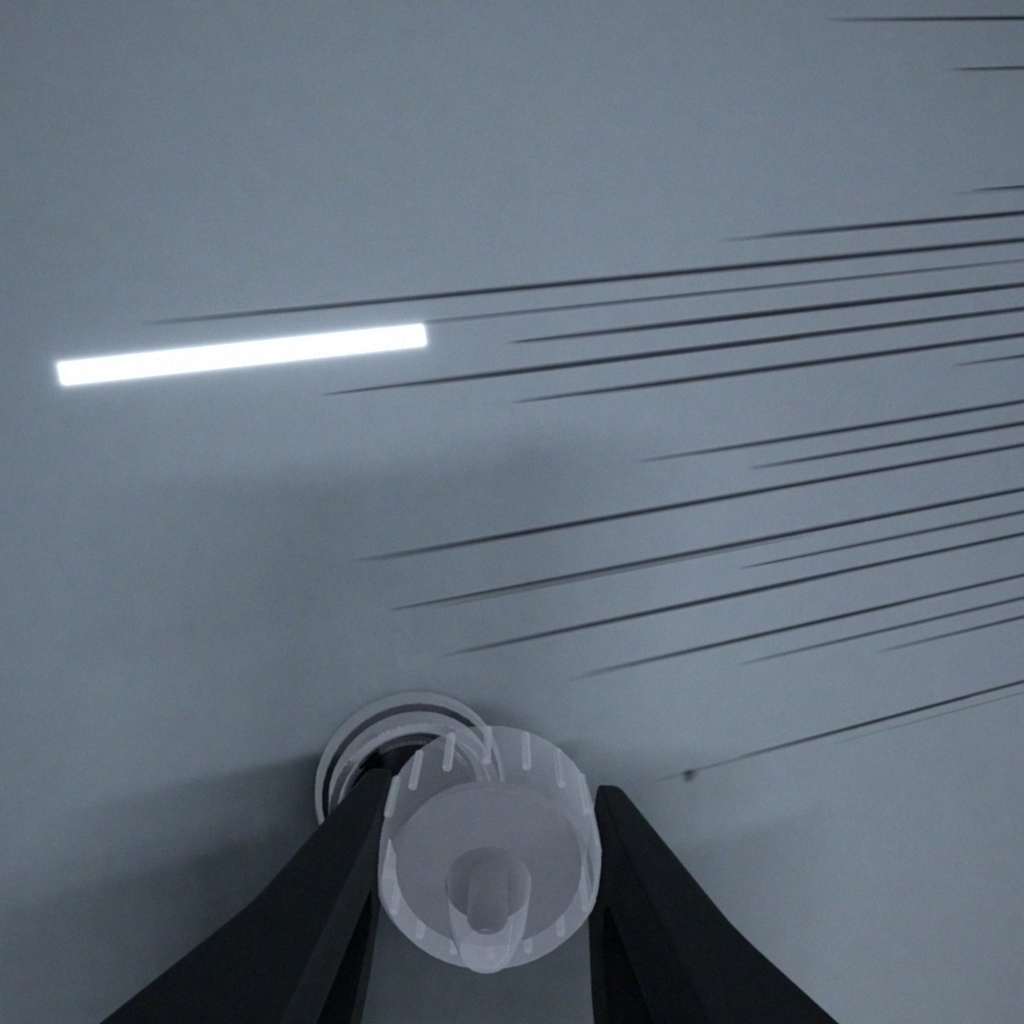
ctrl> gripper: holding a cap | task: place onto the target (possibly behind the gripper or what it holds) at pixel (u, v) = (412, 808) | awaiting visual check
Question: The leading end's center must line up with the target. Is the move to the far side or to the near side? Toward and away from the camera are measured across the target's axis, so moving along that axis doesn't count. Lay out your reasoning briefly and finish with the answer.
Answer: Leading end at (490, 819), target at (412, 808)
Gap along the axis ≈ 5.5 mm
Pushed straight on, it lands at (482, 801)
Its miss has a component of 20.1 px to the far side
Scale that way ≈ 6.2 px/mm
Offset = 20.1 / 6.2 = 3.2 mm
=> near side

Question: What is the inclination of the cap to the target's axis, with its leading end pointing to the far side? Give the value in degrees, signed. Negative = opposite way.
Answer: -4

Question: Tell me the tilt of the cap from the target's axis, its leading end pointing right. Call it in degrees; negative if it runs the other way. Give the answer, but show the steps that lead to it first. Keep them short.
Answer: Leading end at (490, 819)
20 mm back along its center line: (487, 927)
If it were straight, that would be at (526, 903)
The difference has a component of 44.9 px left
At about 8.64 px/mm, that's 44.9 / 8.64 = 5.2 mm
Its back end leans asin(5.2 / 20) = 15° that way, so its leading end points right
=> +15

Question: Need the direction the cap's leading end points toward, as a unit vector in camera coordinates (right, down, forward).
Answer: [-0.01, -0.23, 0.97]

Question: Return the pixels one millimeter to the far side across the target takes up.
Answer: 6.3
